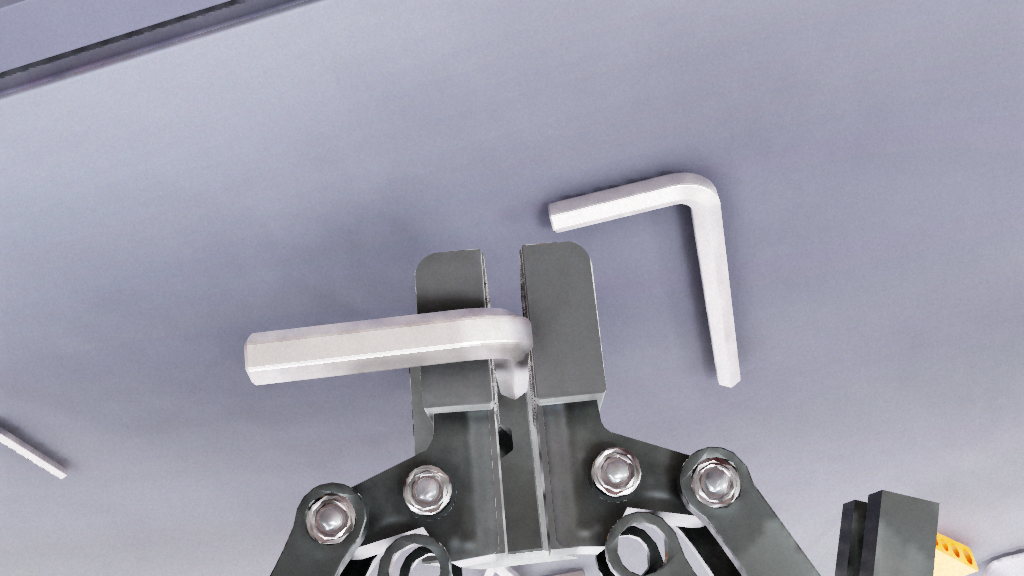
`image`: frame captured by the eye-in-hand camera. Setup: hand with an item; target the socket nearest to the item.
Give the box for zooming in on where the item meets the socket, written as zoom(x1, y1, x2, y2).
zoom(400, 280, 670, 550)
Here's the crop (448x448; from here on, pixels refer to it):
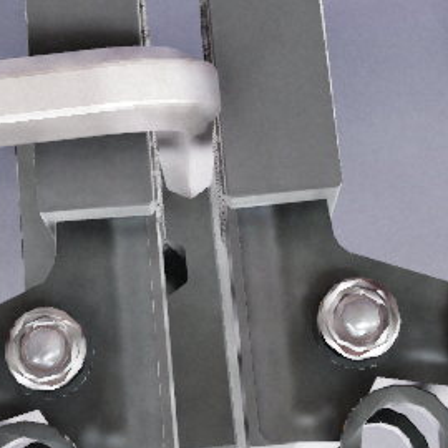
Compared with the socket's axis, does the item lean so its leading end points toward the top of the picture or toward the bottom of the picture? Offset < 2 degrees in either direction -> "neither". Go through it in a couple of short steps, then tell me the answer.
Leading end at x=187, y=173
50 mm back along its center line: x=184, y=118
If it were straight, that would be at x=52, y=36
The difference has a component of 84.2 px toward the bottom of the picture
At about 12.83 px/mm, that's 84.2 / 12.83 = 6.6 mm
Its tail end leans asin(6.6 / 50) = 8° that way, so its leading end points toward the top of the picture
=> Up
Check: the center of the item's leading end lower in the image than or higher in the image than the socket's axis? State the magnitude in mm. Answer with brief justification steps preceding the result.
Leading end at x=187, y=173, socket at x=156, y=268
Gap along the axis ≈ 0.8 mm
Pushed straight in, it lands at x=189, y=175
Its miss has a component of 91.8 px toward the top of the picture
Scale that way ≈ 9.33 px/mm
Offset = 91.8 / 9.33 = 9.8 mm
=> Higher, 9.8 mm
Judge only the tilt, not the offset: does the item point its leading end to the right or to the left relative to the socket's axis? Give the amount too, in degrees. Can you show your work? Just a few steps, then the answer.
Leading end at x=187, y=173
50 mm back along its center line: x=184, y=118
If it were straight, that would be at x=52, y=36
The difference has a component of 128.3 px to the right
At about 12.94 px/mm, that's 128.3 / 12.94 = 9.9 mm
Its tail end leans asin(9.9 / 50) = 11° that way, so its leading end points to the left
=> Left, 11 degrees
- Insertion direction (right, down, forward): [0.21, 0.31, 0.93]
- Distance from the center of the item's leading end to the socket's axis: 10.5 mm
